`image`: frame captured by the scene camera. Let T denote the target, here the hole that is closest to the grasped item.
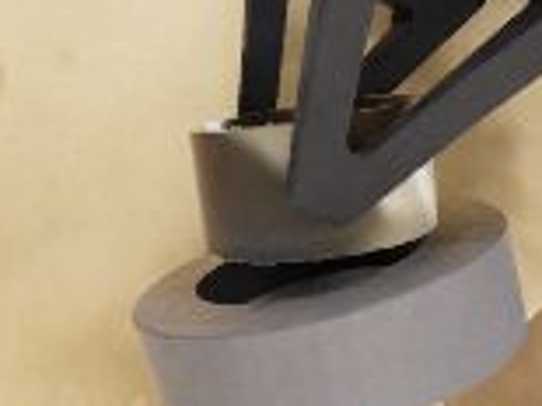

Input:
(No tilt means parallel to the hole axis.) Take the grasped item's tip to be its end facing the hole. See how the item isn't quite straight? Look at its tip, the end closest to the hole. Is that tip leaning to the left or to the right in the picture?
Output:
Left
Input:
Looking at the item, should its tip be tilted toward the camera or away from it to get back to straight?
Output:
away
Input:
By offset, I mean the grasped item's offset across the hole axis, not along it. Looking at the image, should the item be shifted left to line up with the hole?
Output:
Yes
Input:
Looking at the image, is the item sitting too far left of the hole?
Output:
No
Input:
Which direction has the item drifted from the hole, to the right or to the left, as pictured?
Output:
It has drifted to the right.
